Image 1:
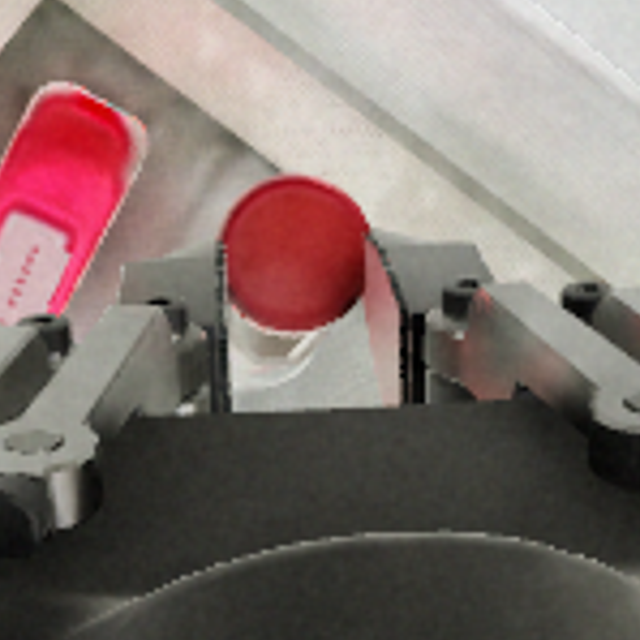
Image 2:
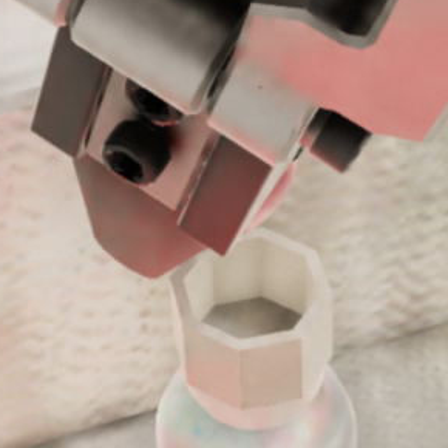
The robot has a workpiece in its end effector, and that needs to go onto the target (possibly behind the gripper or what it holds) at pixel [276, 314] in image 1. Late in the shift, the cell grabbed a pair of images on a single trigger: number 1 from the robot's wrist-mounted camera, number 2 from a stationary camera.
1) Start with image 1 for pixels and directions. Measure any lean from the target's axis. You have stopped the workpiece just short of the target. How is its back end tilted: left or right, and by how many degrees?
Left, 8°

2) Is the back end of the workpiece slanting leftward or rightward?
It slants leftward.

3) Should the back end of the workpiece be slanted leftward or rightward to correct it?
It should be slanted rightward.

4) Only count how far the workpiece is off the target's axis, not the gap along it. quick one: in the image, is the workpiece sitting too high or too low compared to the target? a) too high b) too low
a

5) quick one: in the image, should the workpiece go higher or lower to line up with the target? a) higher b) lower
b
